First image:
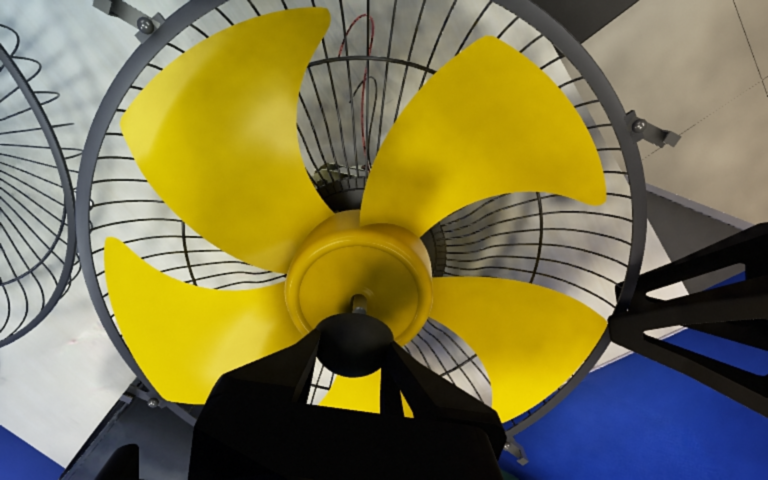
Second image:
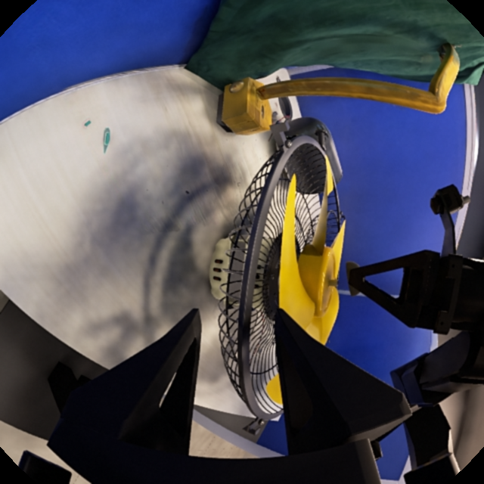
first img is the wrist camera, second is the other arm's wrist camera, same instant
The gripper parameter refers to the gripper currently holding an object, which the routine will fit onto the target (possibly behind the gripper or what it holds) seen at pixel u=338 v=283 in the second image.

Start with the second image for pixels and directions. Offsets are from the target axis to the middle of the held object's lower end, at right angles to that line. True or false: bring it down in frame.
True
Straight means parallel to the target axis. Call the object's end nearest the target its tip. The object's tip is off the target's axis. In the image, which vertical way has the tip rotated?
Down
